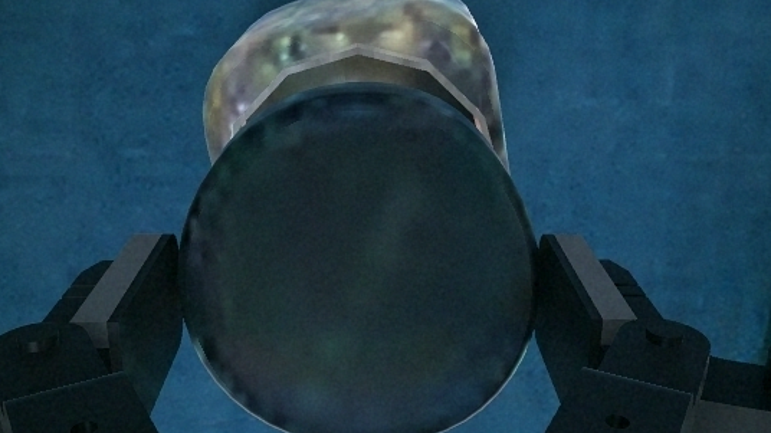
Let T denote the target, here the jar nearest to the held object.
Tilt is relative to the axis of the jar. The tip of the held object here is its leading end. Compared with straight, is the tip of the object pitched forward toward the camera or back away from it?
The tip is pitched forward toward the camera.
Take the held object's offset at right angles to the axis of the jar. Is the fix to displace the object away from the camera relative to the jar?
No
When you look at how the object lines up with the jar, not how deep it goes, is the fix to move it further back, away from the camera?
No
